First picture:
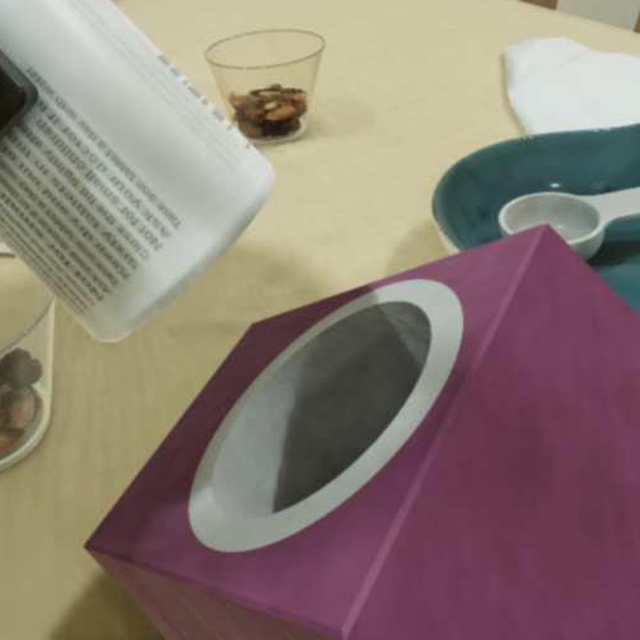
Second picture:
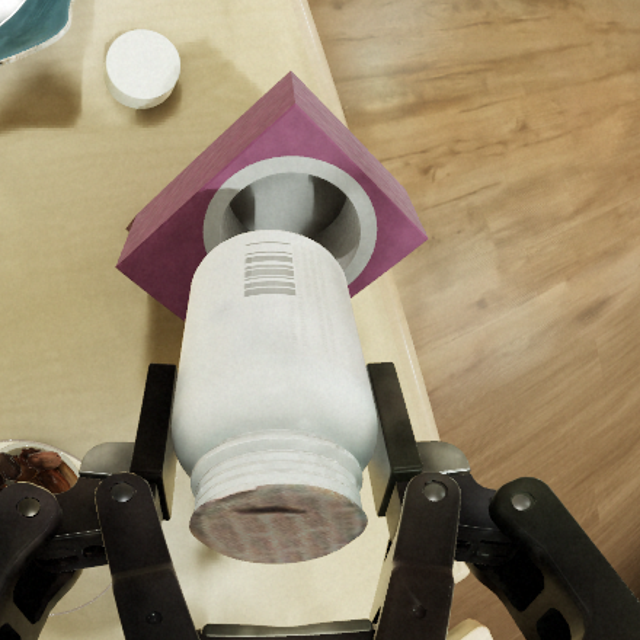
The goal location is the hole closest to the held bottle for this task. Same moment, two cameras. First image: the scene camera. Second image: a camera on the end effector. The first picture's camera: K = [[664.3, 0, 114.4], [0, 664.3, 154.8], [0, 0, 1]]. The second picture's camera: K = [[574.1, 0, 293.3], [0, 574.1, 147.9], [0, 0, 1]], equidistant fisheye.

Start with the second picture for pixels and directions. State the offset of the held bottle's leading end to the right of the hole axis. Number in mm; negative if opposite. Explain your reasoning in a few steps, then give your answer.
Leading end at (269, 292), hole at (290, 236)
Gap along the axis ≈ 34.4 mm
Pushed straight in, it lands at (268, 237)
Its miss has a component of 21.6 px left
Scale that way ≈ 2.65 px/mm
Offset = 21.6 / 2.65 = 8.2 mm
=> -8.2

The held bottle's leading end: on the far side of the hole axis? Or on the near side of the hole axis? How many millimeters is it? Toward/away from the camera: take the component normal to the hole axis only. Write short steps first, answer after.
The second picture: leading end at (269, 292), hole at (290, 236)
The first picture: leading end at (191, 259), hole at (313, 400)
Let g be the gap along the axis, d the offset away from the second picture's camera, and s the offset to the right in the second picture
s ≈ -8.1 mm
In the second picture it looks 17.7 mm out along the axis: 0.52 g + 0.85 d + 0.03 s = 17.7
In the first picture it looks 34.8 mm out along the axis: 0.93 g + 0.08 d - 0.37 s = 34.8
Solving: g = 34.2 mm, d = 0.2 mm
=> Far side, 0.2 mm

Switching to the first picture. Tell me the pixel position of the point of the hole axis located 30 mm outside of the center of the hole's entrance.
(205, 285)

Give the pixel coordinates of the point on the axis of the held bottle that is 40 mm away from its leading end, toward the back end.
(58, 121)

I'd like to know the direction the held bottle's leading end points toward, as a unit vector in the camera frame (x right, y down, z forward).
[0.70, 0.72, -0.04]

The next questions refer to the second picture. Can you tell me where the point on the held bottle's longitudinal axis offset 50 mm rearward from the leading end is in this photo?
(273, 406)

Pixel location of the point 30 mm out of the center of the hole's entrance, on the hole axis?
(293, 283)

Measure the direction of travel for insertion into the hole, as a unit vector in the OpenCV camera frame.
[-0.04, -0.38, 0.92]

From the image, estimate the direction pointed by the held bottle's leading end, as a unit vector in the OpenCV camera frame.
[-0.06, -0.39, 0.92]

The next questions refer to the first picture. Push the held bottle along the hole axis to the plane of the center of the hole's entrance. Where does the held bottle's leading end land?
(308, 382)

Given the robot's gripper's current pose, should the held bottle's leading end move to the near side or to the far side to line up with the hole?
Near side
